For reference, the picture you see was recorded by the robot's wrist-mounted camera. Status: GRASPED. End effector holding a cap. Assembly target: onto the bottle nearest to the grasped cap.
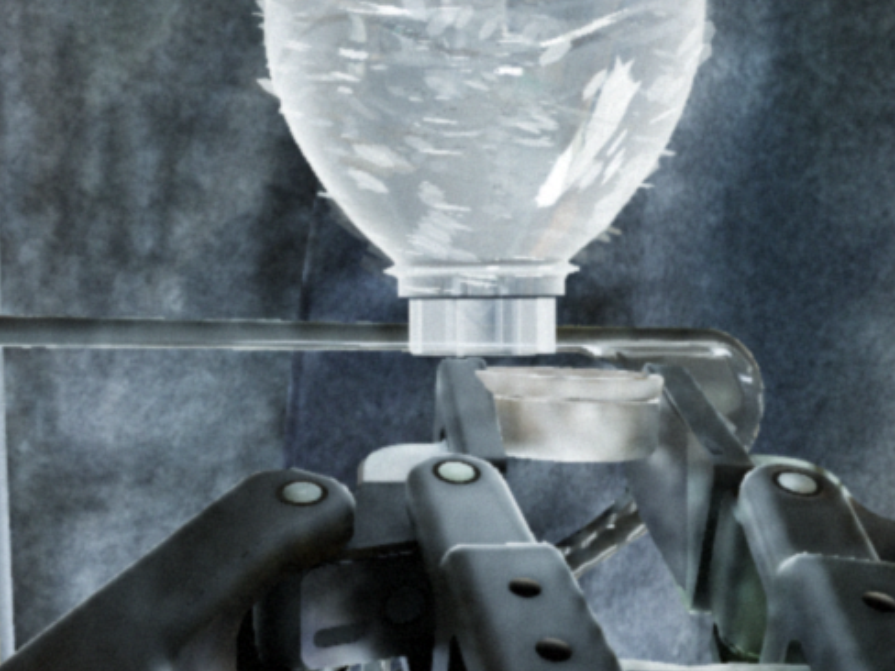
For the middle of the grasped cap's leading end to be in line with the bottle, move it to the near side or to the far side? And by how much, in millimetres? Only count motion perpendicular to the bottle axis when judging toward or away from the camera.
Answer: Can't tell exactly from this view: somewhere between 3.0 mm to the near side and 15.0 mm to the far side. I'd look again from closer, or from another side.

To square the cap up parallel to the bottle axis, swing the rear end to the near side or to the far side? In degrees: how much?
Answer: far side, 1.1°

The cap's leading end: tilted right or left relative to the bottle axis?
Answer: right
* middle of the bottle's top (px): (481, 351)
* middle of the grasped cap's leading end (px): (566, 372)
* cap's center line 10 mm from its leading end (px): (564, 437)
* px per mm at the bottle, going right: 6.5
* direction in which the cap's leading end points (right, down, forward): [0.03, -1.00, -0.06]
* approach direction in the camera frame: [-0.01, -1.00, -0.07]
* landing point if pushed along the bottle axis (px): (566, 351)
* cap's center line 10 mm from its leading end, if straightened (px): (566, 437)
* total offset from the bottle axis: 13.0 mm
